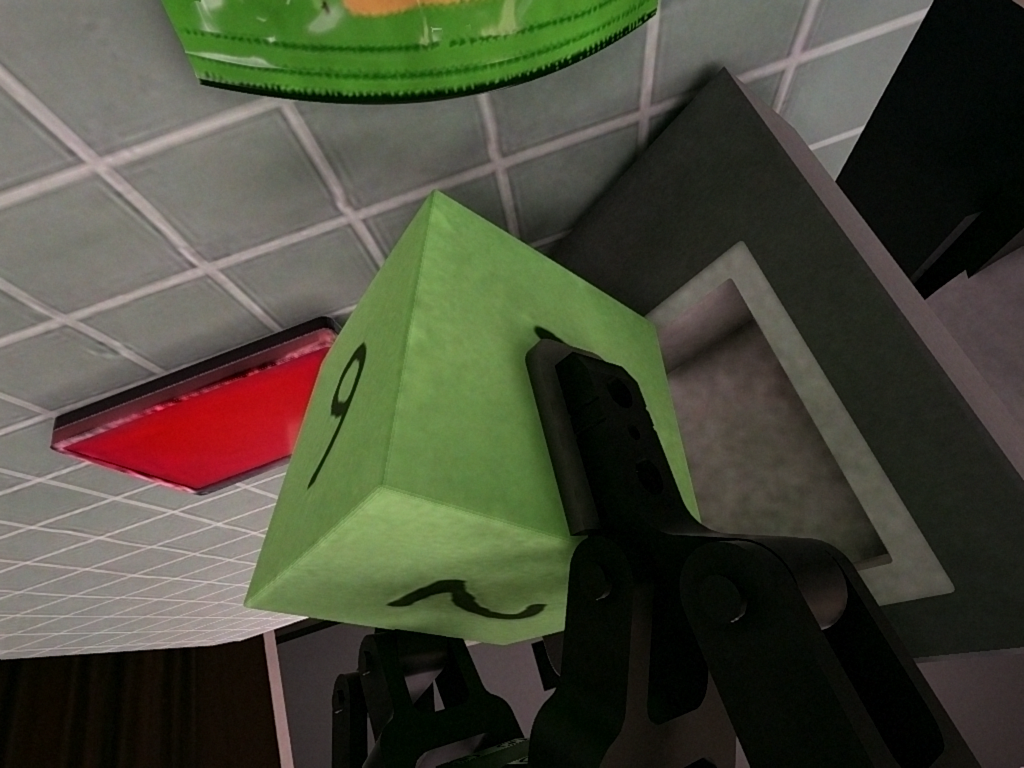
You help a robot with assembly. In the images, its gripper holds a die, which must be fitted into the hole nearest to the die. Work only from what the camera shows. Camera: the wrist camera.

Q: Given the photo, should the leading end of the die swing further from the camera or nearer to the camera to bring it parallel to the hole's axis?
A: Further
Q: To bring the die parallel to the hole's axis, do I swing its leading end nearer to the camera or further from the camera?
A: Further
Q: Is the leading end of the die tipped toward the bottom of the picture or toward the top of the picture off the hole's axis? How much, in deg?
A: Down, 19°
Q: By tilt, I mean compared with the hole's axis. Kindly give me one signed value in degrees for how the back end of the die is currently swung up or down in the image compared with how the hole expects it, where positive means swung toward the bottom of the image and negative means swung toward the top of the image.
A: -19°
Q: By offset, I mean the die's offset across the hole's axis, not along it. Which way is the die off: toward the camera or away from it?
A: Away from the camera, 18.1 mm.
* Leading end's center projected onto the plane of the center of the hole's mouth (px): x=628, y=482
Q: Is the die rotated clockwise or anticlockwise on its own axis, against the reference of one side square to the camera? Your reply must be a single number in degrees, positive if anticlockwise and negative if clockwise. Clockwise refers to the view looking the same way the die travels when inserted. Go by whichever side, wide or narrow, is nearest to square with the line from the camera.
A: +35
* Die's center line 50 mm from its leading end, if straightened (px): x=423, y=500
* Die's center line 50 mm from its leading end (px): x=425, y=429
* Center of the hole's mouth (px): x=676, y=461
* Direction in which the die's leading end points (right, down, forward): [0.81, 0.37, 0.46]
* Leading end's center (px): x=581, y=486
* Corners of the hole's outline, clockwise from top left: x=557, y=404, x=732, y=276, x=895, y=564, x=628, y=622
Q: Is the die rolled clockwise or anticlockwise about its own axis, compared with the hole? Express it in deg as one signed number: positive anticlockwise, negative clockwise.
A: +1
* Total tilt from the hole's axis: 19°
